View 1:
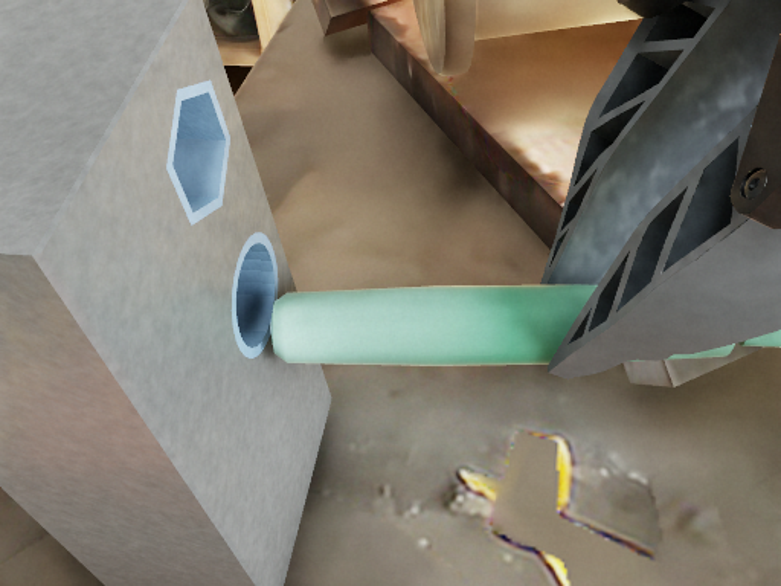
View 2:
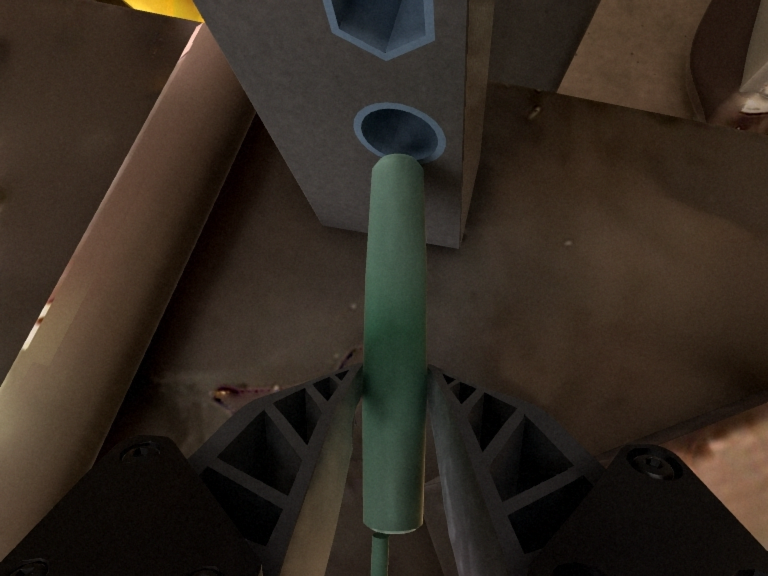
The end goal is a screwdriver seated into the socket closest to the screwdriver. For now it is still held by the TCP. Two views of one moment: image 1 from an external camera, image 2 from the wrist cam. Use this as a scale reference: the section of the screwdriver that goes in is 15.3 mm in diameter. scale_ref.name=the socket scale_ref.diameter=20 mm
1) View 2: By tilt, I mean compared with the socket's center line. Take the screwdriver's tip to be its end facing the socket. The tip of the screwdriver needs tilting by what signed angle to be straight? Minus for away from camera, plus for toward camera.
-5°

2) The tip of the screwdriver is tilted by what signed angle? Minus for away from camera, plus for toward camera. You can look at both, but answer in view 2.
+5°

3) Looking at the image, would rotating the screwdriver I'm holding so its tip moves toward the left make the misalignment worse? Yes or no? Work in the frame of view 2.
Yes

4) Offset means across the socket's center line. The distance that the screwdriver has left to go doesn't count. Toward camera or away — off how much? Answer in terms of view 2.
8.7 mm away from the camera.
